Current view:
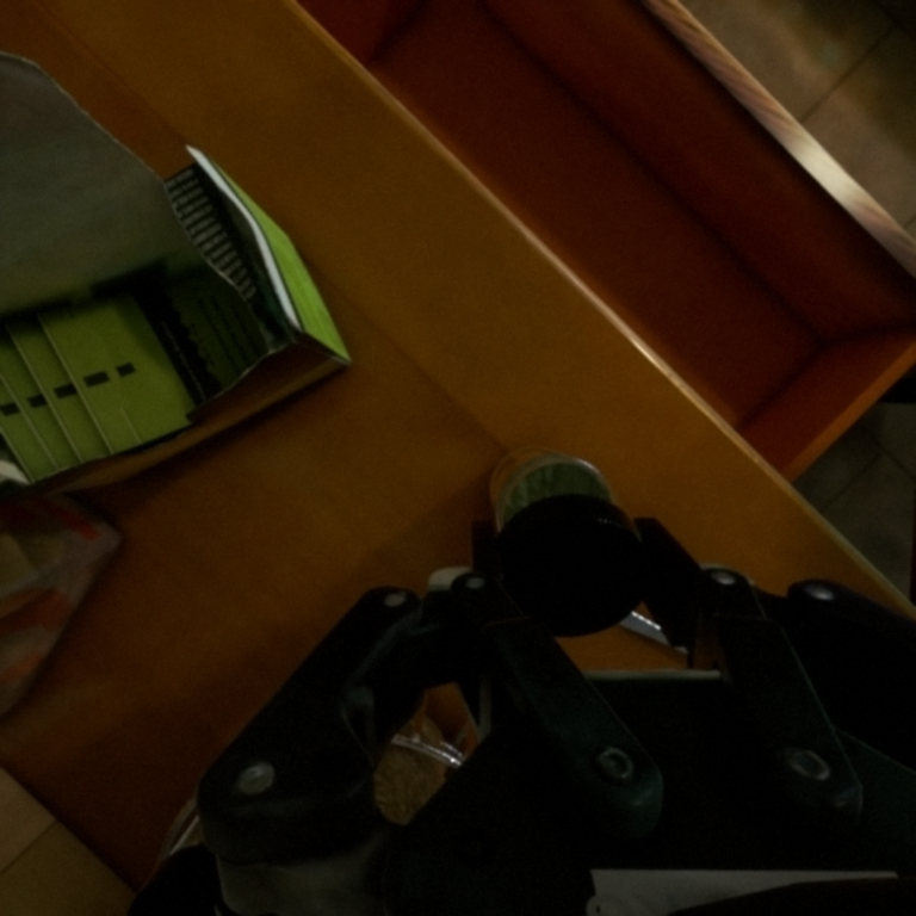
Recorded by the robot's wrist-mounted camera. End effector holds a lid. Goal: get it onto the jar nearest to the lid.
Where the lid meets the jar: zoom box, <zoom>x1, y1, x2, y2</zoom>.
<zoom>420, 450, 730, 760</zoom>
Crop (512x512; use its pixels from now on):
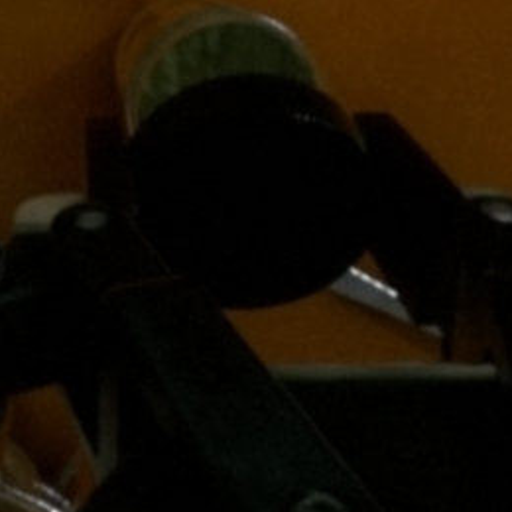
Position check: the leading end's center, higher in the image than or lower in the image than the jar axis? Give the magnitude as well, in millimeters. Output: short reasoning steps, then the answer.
Leading end at x=241, y=174, jar at x=228, y=110
Gap along the axis ≈ 22.2 mm
Pushed straight on, it lands at x=222, y=149
Its miss has a component of 38.9 px toward the bottom of the picture
Scale that way ≈ 4.69 px/mm
Offset = 38.9 / 4.69 = 8.3 mm
So: lower, 8.3 mm
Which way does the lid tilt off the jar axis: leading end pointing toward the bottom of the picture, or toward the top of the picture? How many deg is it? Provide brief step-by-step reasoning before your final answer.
Leading end at x=241, y=174
10 mm back along its center line: x=250, y=211
If it were straight, that would be at x=251, y=188
The difference has a component of 23.8 px toward the bottom of the picture
At about 5.62 px/mm, that's 23.8 / 5.62 = 4.2 mm
Its back end leans asin(4.2 / 10) = 25° that way, so its leading end points toward the top of the picture
So: up, 25°
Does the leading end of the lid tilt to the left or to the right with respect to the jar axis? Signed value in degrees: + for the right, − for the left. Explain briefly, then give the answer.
Leading end at x=241, y=174
10 mm back along its center line: x=250, y=211
If it were straight, that would be at x=251, y=188
The difference has a component of 1.0 px to the right
At about 5.74 px/mm, that's 1.0 / 5.74 = 0.2 mm
Its back end leans asin(0.2 / 10) = 1° that way, so its leading end points to the left
So: -1
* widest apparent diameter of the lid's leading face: 246 px
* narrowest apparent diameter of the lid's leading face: 190 px
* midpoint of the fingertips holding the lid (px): x=233, y=163
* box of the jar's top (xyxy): [140, 22, 317, 197]
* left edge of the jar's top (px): x=140, y=109
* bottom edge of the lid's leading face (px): x=230, y=264
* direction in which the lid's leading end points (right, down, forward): [0.01, -0.48, 0.88]
